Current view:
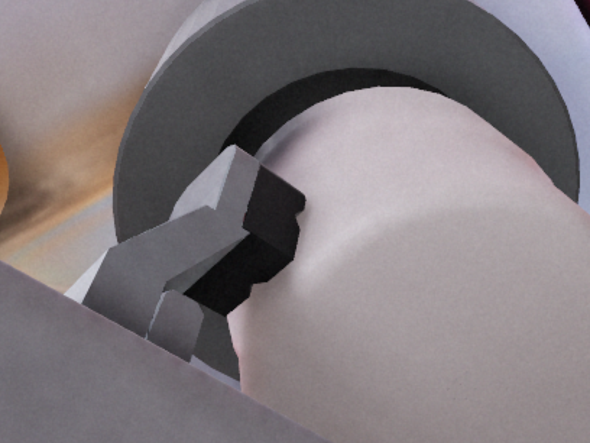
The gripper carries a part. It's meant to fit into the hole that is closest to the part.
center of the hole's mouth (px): (356, 210)
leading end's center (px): (382, 238)
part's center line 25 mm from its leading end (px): (411, 292)
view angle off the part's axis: 29 degrees
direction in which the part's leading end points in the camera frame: [-0.24, -0.28, 0.93]
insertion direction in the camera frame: [-0.15, -0.34, 0.93]
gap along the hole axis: 19.2 mm
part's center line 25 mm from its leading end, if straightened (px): (399, 299)
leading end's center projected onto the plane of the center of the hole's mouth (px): (372, 201)
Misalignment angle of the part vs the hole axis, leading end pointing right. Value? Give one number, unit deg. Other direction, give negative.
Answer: -6
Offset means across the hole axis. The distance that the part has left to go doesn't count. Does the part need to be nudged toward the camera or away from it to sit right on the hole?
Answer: Away from it
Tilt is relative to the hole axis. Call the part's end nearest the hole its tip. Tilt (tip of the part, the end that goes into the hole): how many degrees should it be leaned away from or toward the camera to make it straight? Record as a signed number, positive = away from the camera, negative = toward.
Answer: -2°
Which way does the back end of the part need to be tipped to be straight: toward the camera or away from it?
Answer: The back end needs to be tipped away from the camera.
